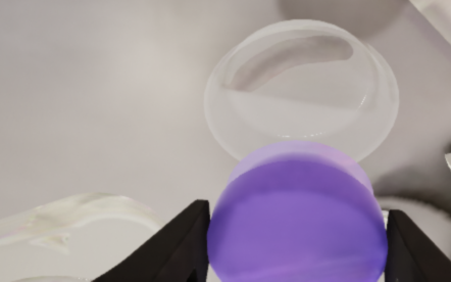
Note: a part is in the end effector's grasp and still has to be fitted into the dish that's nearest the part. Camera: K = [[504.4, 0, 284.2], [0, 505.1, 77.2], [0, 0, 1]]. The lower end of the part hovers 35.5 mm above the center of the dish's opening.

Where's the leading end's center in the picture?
(298, 200)
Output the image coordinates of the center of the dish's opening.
(301, 108)
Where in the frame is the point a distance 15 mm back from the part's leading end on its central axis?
(296, 245)
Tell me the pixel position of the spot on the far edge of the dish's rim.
(303, 173)
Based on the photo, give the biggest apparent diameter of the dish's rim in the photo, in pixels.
183 px
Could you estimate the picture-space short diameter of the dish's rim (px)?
142 px
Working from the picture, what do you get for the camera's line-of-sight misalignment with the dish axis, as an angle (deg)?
40°
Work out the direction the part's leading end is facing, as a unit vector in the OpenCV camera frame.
[0.06, -0.47, 0.88]
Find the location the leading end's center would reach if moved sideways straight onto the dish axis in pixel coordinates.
(306, 198)
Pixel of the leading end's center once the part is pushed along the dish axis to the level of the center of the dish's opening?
(295, 110)
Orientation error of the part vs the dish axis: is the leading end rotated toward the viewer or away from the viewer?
Away
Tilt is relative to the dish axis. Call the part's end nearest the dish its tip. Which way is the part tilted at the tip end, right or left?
Right
